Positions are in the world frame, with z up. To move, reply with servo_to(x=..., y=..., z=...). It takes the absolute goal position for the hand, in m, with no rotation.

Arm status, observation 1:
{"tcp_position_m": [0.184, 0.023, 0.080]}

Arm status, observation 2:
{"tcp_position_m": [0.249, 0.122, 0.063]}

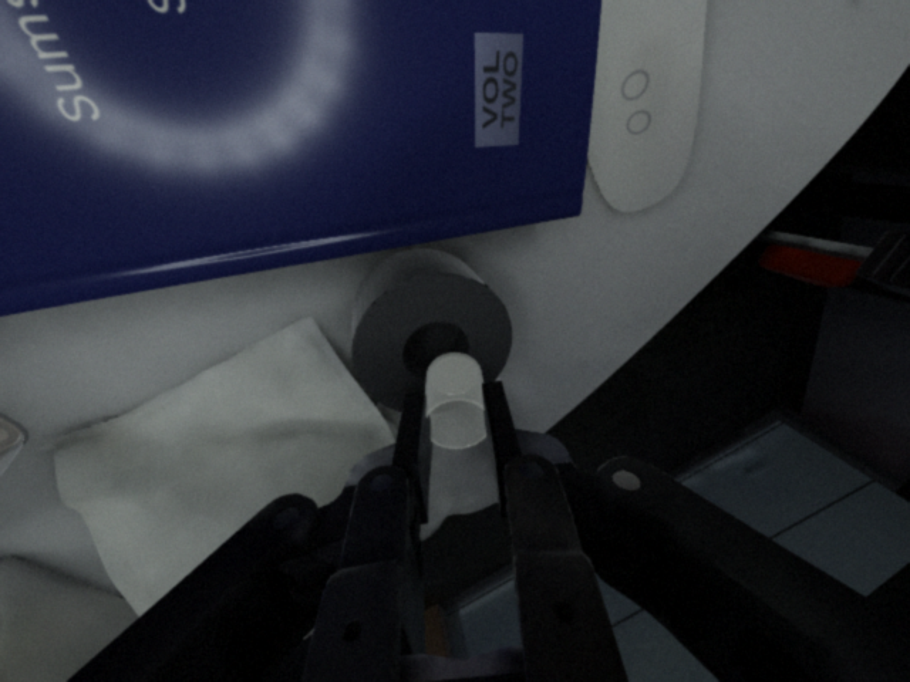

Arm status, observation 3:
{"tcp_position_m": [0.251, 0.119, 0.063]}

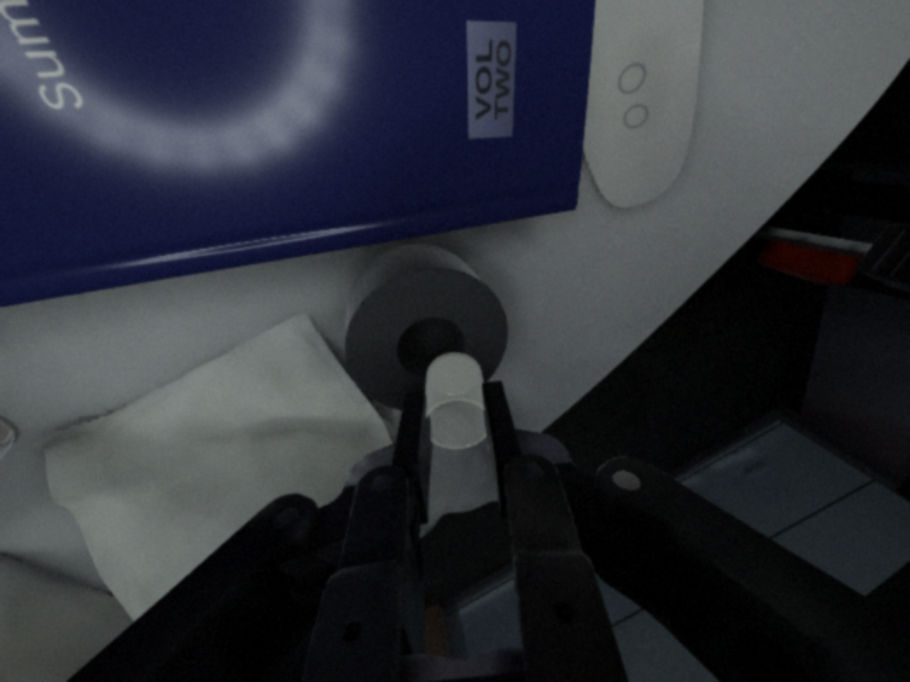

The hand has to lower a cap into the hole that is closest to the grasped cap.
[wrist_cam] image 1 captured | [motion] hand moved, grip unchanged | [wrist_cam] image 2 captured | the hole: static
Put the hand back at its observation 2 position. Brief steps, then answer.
Now at [0.251, 0.119, 0.063]
Move by [-0.002, 0.003, 0.000]
x: 0.251 - 0.002 = 0.249
y: 0.119 + 0.003 = 0.122
z: 0.063 + 0.000 = 0.063
So: servo_to(x=0.249, y=0.122, z=0.063)
